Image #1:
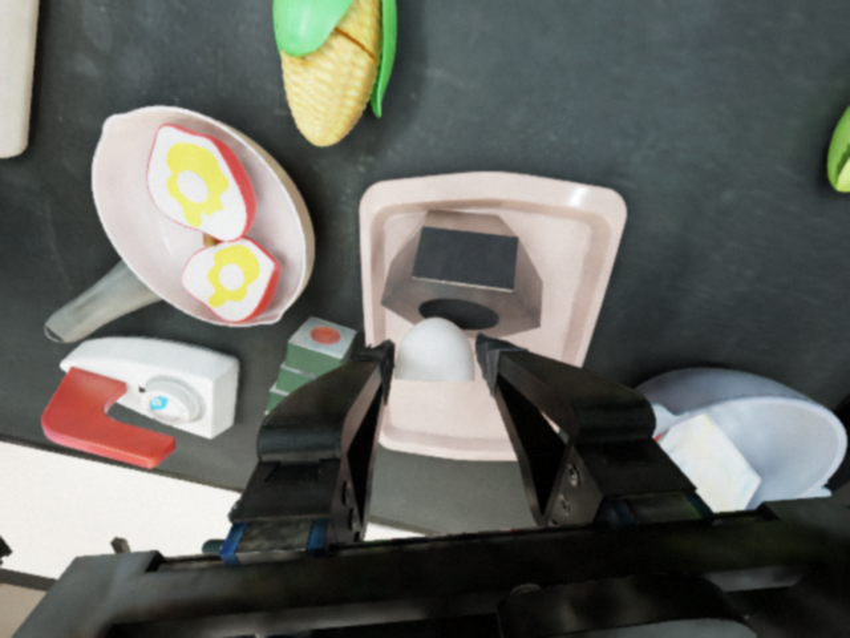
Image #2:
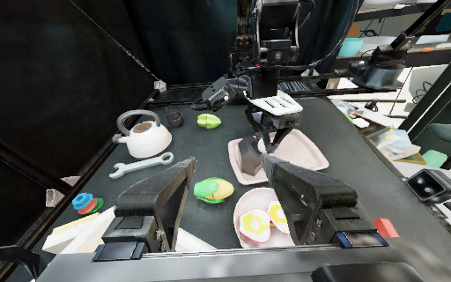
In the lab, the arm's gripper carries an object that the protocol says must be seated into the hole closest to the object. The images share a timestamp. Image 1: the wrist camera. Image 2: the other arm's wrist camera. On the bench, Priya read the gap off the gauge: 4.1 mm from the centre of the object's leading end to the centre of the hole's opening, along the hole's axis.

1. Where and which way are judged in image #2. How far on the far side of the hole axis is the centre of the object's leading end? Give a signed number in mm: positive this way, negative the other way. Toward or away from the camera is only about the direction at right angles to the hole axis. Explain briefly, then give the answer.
Image #2: leading end at [259, 150], hole at [257, 148]
Image #1: leading end at [435, 317], hole at [457, 316]
Let g be the gap along the axis, d the offset away from image #2's camera, and s the offset downward in image #2
s ≈ 5.5 mm
In image #2 it looks -0.2 mm out along the axis: 0.91 g + 0.41 d = -0.2
In image #1 it looks -10.4 mm across the axis (right is positive): 0.65 d - 0.76 s = -10.4
Solving: g = 4.1 mm, d = -9.6 mm
Answer: -9.6
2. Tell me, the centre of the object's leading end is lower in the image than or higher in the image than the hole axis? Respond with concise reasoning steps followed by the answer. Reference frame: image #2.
Leading end at [259, 150], hole at [257, 148]
Gap along the axis ≈ 4.1 mm
Pushed straight in, it lands at [258, 151]
Its miss has a component of 2.5 px down in the image
Scale that way ≈ 0.45 px/mm
Offset = 2.5 / 0.45 = 5.6 mm
Answer: lower
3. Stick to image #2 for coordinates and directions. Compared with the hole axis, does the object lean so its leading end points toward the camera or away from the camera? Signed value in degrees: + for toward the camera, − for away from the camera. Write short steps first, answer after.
If it were straight, the object would be seen about 66° from end-on
It's seen about 78° from end-on
Its rear end leans 78 - 66 = 12° away from the camera, so its leading end points toward the camera
Answer: 12
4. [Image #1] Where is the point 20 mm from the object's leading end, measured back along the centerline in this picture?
[434, 358]
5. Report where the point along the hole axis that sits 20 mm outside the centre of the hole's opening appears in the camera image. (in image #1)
[451, 354]
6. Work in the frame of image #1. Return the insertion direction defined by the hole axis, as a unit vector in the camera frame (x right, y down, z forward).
[0.18, -0.93, 0.33]
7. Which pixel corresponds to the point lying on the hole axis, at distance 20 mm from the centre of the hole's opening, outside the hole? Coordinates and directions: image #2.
[264, 143]
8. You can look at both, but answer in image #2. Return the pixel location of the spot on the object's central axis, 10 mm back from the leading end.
[263, 147]
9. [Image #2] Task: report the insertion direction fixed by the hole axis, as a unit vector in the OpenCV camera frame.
[-0.61, 0.60, 0.52]
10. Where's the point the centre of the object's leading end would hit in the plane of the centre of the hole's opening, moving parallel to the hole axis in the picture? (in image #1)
[437, 310]
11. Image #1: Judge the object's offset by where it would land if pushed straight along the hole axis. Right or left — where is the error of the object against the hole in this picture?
Left
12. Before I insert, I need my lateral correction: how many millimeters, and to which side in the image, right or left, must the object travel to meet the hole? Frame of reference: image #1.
10.6 mm, right
